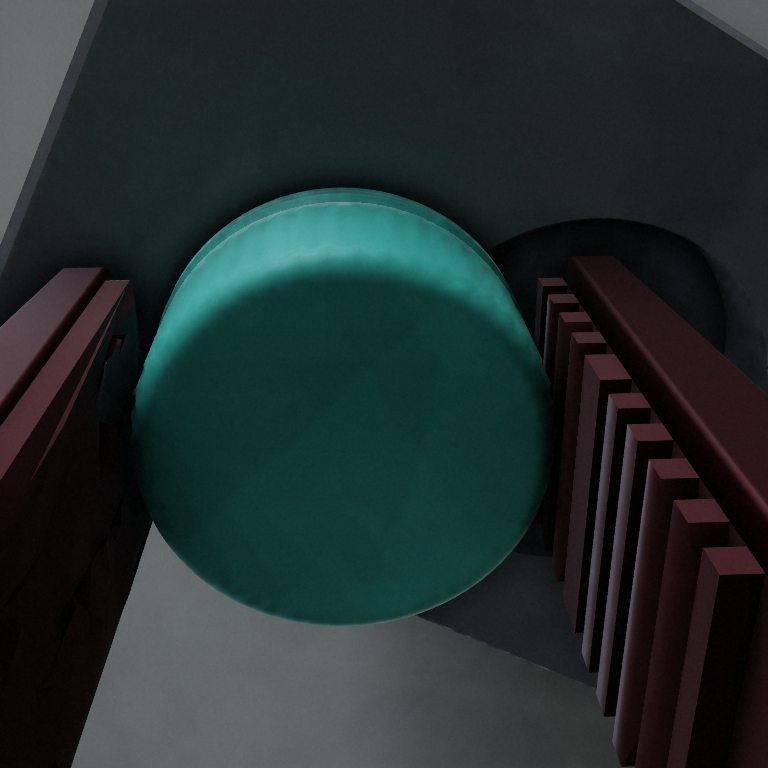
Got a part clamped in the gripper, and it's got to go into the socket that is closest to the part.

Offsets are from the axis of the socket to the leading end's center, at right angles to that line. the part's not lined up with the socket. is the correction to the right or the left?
to the right
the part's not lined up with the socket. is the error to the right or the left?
to the left
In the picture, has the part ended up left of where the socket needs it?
Yes
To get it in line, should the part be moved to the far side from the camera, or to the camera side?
To the far side from the camera, 10 mm.
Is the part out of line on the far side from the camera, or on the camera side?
On the camera side, 10 mm.
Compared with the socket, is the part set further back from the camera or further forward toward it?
Further forward
